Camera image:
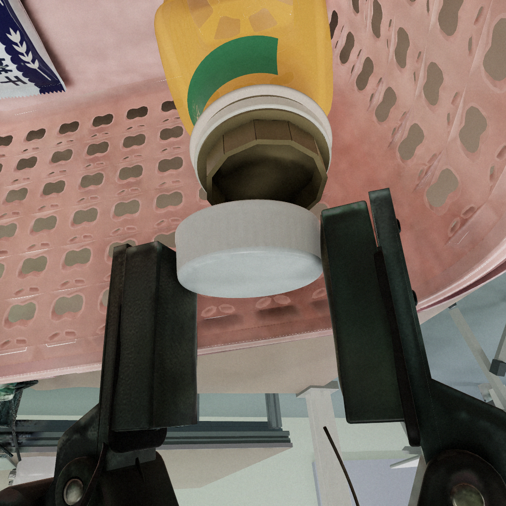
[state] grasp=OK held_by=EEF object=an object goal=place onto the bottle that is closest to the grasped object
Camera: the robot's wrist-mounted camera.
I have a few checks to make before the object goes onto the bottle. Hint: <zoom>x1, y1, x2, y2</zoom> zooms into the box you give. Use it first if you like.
<zoom>100, 50, 400, 350</zoom>
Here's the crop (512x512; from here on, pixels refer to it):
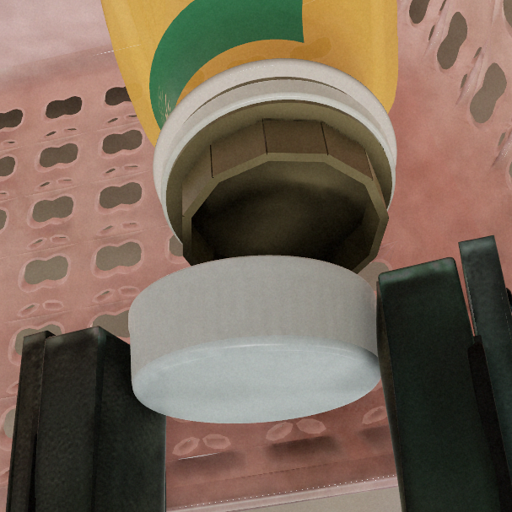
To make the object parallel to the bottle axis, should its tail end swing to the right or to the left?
Right
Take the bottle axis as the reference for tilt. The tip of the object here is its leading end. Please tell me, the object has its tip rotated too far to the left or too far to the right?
Too far to the right.
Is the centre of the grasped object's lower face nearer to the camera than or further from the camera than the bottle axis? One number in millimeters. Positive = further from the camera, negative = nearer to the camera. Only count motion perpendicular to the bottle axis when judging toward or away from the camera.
6
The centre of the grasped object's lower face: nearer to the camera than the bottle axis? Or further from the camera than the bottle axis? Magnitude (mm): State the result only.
6 mm further
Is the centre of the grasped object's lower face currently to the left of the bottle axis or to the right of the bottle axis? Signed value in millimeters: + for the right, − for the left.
-6
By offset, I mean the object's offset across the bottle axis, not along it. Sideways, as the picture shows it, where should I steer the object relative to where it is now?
Further right
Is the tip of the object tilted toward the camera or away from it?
toward
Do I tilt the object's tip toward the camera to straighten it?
No.
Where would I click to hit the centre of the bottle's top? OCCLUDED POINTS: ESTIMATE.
(284, 237)
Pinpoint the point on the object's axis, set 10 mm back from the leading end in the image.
(257, 374)
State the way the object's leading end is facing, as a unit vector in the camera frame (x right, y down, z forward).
[-0.07, -0.93, 0.37]
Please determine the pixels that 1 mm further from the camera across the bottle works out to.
4.5
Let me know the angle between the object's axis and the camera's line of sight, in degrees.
66
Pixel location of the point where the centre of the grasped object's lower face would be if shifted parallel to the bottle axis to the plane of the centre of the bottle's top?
(248, 269)
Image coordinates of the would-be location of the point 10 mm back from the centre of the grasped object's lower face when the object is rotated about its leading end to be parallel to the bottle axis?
(257, 367)
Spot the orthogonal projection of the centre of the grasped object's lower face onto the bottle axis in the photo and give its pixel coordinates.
(291, 284)
